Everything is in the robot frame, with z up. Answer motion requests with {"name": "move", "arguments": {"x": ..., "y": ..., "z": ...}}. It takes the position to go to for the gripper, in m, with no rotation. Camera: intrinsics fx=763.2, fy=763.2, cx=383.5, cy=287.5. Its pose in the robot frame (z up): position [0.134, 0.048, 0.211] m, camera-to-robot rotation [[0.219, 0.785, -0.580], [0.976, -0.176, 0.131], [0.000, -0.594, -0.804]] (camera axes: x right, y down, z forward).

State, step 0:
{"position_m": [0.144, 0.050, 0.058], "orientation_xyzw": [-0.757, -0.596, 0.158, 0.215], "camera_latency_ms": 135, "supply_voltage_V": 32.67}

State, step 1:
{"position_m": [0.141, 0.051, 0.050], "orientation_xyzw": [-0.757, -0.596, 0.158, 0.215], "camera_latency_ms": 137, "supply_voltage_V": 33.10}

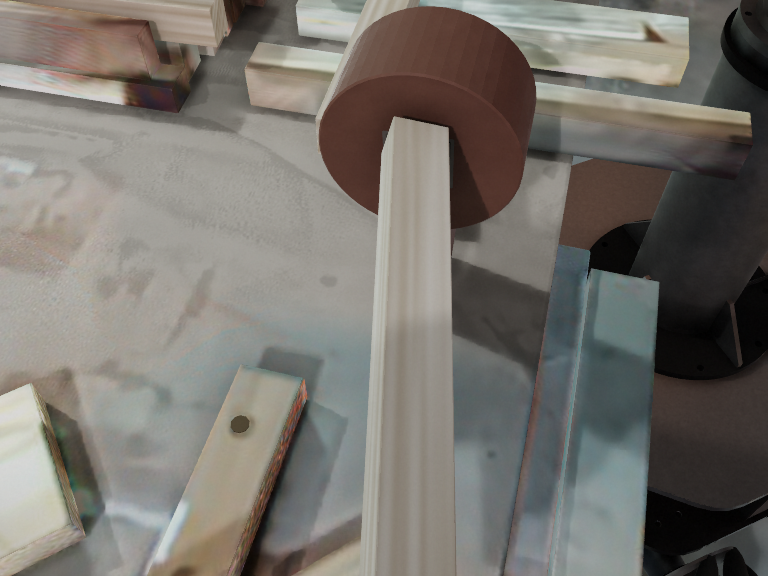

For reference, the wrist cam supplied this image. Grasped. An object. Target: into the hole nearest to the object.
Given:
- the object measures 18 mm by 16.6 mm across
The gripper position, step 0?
[0.144, 0.050, 0.058]

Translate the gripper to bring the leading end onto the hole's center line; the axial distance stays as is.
{"name": "move", "arguments": {"x": 0.141, "y": 0.051, "z": 0.035}}
